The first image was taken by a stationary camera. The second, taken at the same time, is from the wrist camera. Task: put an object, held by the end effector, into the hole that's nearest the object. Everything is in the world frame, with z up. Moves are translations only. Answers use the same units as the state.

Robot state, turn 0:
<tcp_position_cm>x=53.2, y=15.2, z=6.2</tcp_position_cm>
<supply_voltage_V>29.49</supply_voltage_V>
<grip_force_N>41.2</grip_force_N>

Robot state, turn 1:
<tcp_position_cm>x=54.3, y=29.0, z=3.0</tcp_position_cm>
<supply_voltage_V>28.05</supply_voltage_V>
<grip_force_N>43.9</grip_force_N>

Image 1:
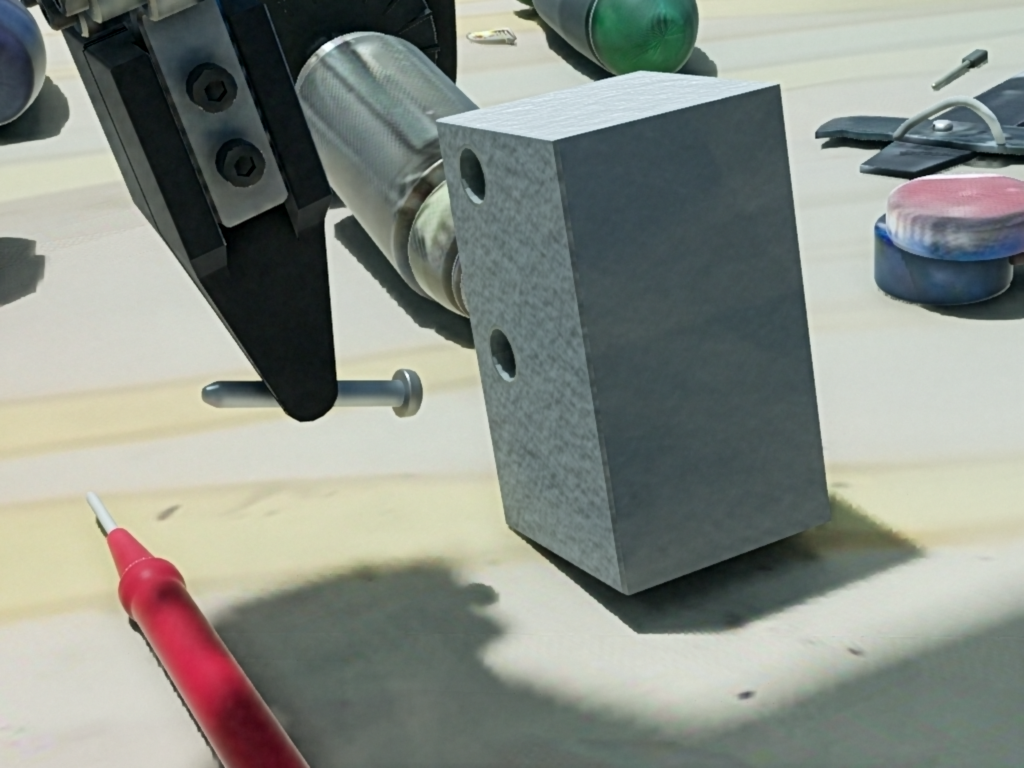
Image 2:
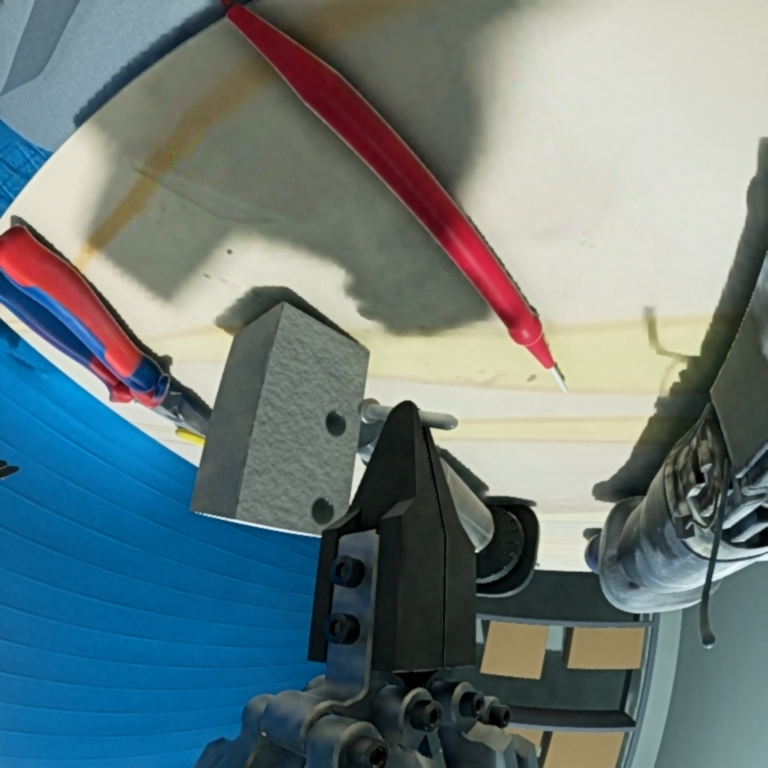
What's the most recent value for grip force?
43.9 N
